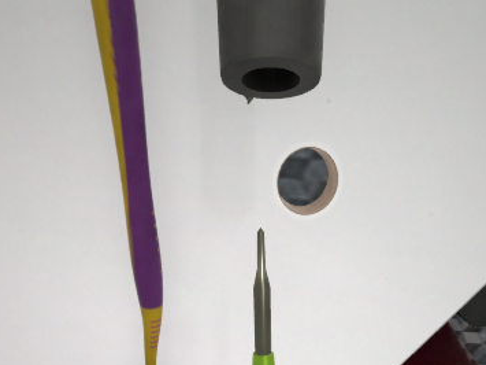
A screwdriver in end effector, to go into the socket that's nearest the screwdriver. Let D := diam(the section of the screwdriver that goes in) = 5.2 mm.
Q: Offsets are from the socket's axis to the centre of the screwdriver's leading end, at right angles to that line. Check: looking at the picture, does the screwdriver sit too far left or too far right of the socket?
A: Too far left
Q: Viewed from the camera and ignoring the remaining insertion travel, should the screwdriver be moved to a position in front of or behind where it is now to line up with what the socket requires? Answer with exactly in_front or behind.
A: behind
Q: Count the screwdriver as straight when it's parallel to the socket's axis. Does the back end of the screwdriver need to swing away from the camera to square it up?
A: Yes
